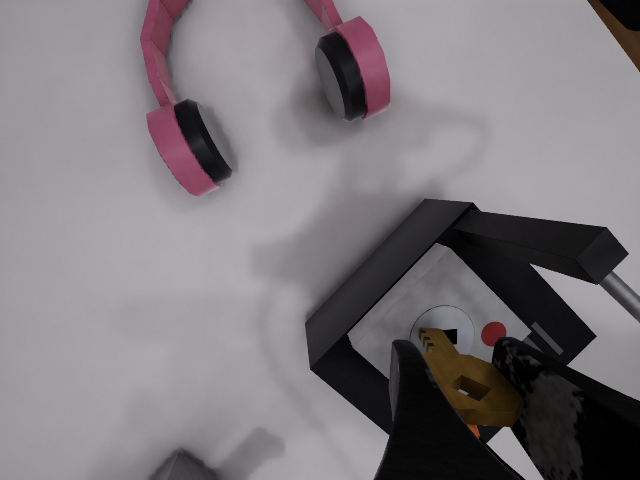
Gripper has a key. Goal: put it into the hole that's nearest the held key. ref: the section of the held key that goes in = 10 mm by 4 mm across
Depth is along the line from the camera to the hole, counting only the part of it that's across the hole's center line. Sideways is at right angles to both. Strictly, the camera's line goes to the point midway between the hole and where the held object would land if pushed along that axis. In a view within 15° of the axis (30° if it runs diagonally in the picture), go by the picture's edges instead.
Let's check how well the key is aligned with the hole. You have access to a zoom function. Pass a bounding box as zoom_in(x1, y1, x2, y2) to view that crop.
zoom_in(380, 290, 490, 400)
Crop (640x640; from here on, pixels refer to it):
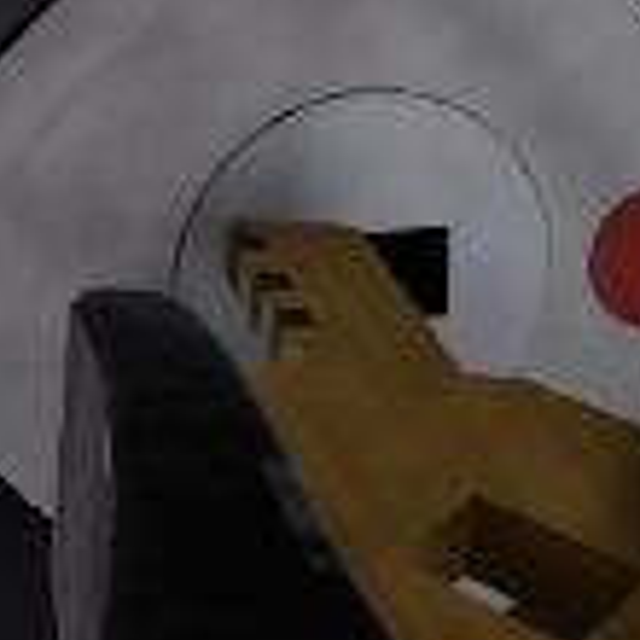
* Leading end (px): (278, 231)
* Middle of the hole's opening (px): (364, 277)
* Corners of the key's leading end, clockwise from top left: (219, 209), (341, 215), (337, 253), (215, 246)
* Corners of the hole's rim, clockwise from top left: (287, 246), (441, 234), (439, 308), (286, 321)
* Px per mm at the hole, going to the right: 13.2
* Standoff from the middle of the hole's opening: 1.6 mm
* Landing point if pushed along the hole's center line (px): (269, 222)
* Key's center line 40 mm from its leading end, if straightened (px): (581, 543)
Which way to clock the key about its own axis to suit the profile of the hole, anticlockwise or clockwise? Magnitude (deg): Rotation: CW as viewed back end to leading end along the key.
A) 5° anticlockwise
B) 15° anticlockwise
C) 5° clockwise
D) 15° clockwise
A
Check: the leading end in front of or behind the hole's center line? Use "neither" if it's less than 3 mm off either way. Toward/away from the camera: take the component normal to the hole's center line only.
In front
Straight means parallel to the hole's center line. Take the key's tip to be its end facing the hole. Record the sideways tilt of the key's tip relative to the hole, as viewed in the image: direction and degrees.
Right, 6°
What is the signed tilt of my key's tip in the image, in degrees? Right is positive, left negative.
6°
